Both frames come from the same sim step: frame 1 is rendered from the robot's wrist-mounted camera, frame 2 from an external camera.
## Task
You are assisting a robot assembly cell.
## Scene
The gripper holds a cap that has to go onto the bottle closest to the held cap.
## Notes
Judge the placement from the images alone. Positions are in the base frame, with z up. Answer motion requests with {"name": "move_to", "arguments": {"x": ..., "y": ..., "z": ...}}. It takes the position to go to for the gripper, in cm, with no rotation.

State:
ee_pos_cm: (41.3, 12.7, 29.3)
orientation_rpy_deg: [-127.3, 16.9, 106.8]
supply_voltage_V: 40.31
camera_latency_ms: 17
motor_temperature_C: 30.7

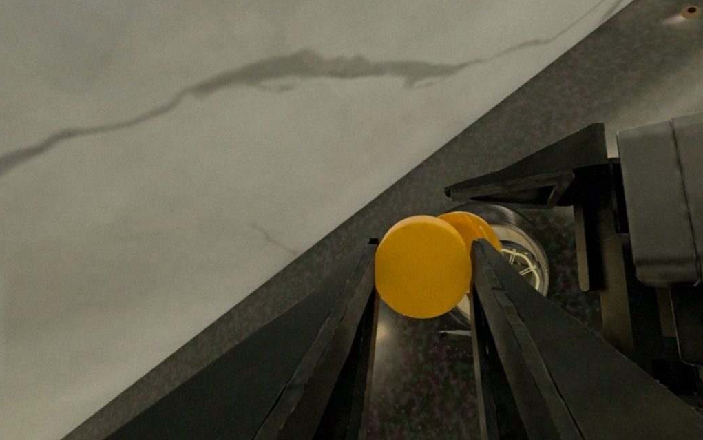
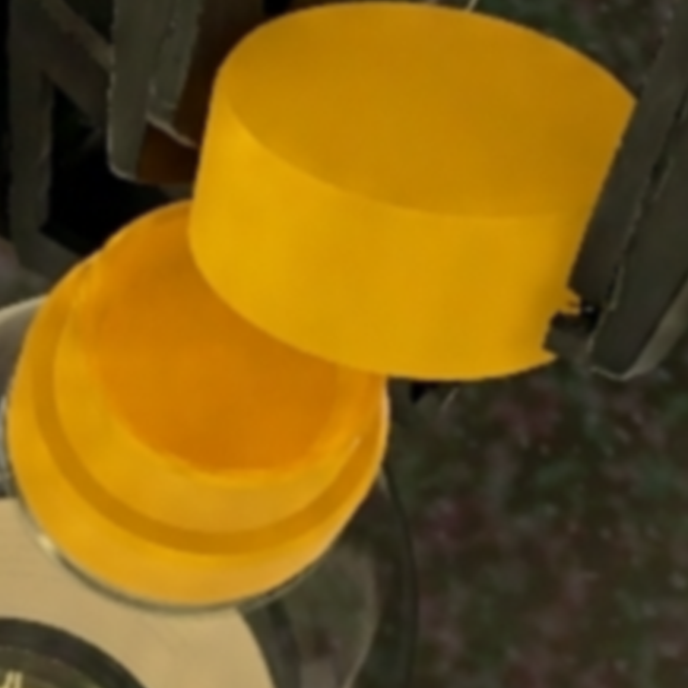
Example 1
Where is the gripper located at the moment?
(41.3, 12.7, 29.3)
